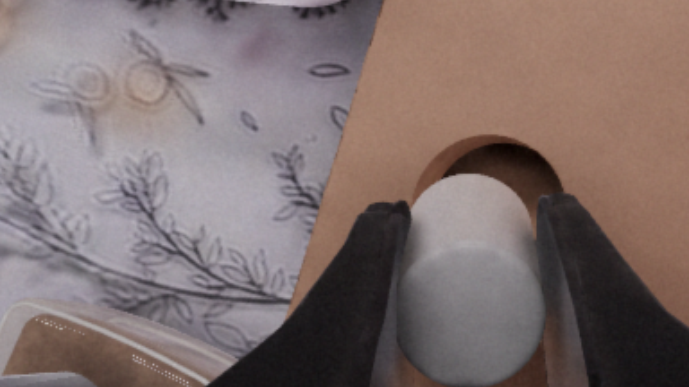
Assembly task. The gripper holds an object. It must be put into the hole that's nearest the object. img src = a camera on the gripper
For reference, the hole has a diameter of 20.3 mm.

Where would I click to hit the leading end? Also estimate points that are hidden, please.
(468, 235)

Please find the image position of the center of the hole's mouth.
(488, 213)

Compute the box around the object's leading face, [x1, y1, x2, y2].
[405, 173, 532, 297]

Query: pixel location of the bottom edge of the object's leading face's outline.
(468, 297)

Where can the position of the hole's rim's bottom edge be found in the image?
(488, 294)

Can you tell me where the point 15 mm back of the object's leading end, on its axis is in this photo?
(469, 274)

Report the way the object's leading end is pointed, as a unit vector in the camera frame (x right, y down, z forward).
[-0.03, -0.10, 0.99]

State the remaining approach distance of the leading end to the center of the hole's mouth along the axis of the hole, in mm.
Can't tell exactly from nearly end-on: roughly 2 to 20 mm. A look from the side would settle it.

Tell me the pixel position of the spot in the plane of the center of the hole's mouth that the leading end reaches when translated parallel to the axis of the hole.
(488, 236)

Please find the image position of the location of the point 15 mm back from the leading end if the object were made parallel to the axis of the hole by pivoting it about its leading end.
(447, 234)

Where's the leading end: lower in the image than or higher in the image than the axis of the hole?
lower

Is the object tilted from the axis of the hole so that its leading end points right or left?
left

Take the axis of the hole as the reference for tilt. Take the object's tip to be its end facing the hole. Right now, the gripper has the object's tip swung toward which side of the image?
Left

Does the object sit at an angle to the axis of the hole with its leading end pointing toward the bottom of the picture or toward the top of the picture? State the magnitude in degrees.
16° up

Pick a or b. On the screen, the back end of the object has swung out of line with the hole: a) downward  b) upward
a
